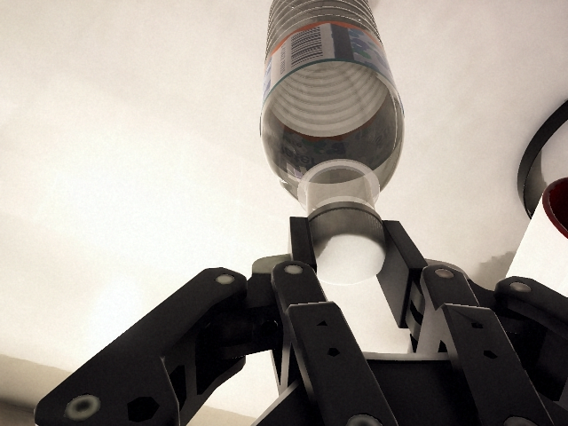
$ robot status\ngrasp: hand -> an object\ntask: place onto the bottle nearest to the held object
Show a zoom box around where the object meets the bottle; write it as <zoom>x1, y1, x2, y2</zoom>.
<zoom>280, 110, 460, 290</zoom>
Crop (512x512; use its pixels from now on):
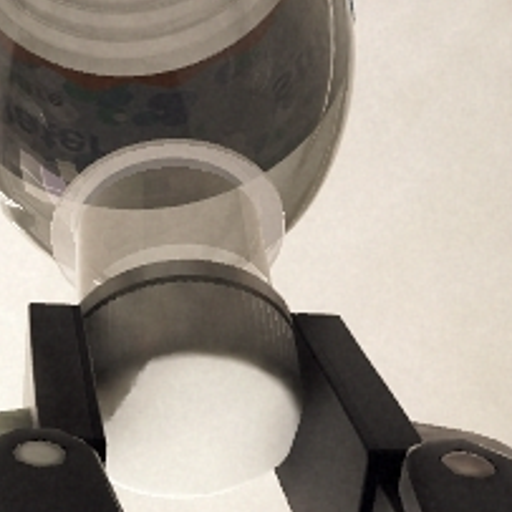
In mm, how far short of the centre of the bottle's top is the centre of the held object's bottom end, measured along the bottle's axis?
15.0 mm
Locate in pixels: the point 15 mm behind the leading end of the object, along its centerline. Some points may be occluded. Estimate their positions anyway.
(187, 431)
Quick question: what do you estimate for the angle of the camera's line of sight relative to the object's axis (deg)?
46°
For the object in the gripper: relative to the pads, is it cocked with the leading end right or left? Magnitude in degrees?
Right, 2°
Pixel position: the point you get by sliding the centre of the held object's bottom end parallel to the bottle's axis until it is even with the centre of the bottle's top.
(169, 265)
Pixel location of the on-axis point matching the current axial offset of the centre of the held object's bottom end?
(176, 317)
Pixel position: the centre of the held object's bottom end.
(178, 343)
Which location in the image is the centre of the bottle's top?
(167, 239)
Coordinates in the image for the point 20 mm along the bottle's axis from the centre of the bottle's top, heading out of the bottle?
(179, 345)
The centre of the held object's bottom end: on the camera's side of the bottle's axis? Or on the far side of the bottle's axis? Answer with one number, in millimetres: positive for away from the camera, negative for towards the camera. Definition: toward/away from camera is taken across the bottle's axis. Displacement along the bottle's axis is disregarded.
4.9
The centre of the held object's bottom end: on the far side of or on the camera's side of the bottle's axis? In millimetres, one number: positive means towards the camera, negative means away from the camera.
-4.9
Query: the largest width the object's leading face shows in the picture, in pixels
232 px
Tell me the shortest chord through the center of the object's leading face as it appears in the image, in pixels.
160 px
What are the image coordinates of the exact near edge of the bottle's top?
(157, 147)
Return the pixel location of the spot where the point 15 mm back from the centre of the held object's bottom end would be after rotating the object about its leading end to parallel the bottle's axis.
(187, 431)
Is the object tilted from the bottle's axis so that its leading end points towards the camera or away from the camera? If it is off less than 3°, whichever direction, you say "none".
none
